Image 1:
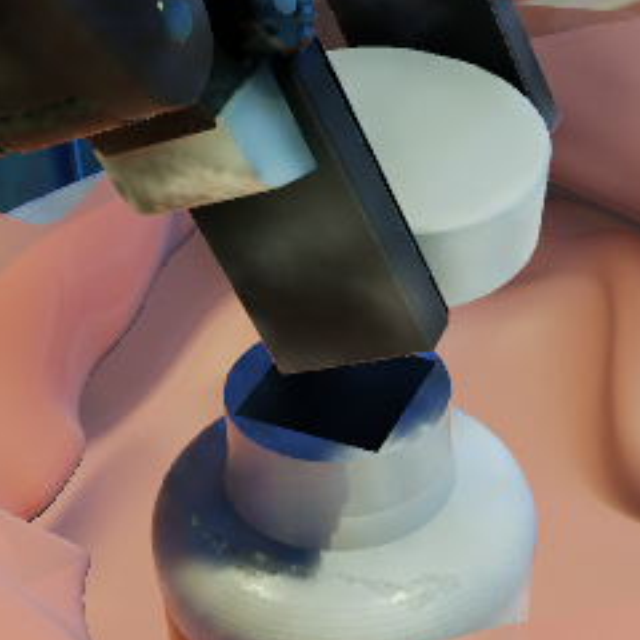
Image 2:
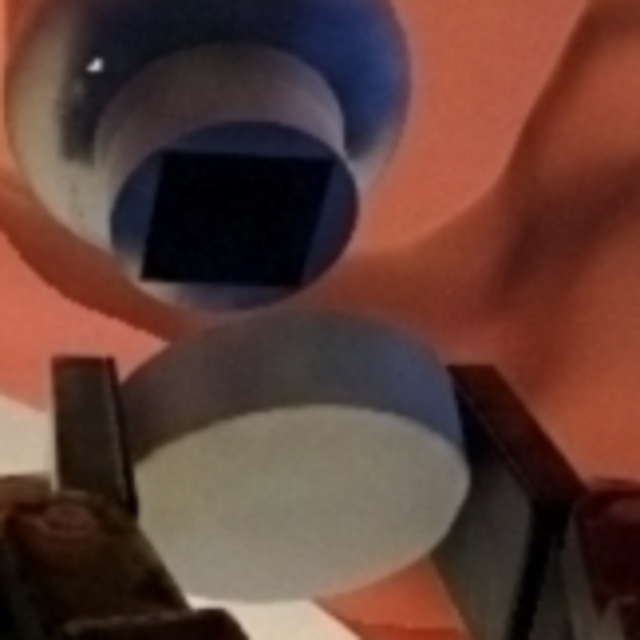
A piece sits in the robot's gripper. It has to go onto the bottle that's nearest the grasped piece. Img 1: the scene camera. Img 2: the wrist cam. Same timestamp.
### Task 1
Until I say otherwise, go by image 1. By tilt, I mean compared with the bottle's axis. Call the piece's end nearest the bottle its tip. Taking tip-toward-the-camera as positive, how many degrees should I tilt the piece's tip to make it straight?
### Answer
4 degrees
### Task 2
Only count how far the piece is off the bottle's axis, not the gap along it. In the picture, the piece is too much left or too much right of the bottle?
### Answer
Too much right
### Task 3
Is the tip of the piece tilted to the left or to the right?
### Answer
The tip is tilted to the left.
